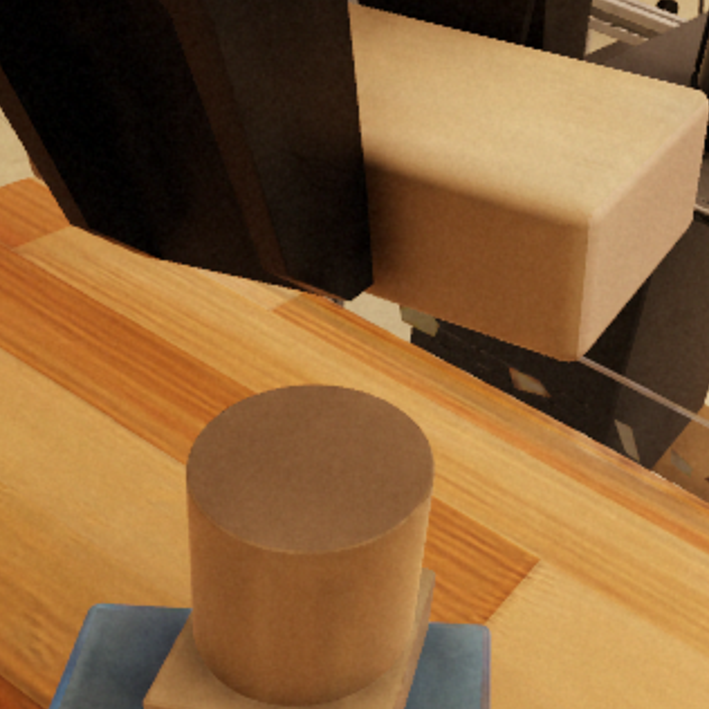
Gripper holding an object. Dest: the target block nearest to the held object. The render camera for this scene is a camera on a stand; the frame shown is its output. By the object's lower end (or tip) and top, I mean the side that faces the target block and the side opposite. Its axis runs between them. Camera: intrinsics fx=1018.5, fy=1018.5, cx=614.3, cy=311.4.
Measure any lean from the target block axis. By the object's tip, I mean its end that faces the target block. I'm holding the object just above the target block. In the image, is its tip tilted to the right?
Yes
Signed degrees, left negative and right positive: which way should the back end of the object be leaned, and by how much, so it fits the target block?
+7°
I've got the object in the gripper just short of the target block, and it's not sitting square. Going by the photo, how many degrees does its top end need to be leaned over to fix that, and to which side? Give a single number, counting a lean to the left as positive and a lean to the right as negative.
-7°
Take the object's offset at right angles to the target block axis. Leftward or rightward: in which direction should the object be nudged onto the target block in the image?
Leftward
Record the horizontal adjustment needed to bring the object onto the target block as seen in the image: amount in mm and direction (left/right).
4 mm left
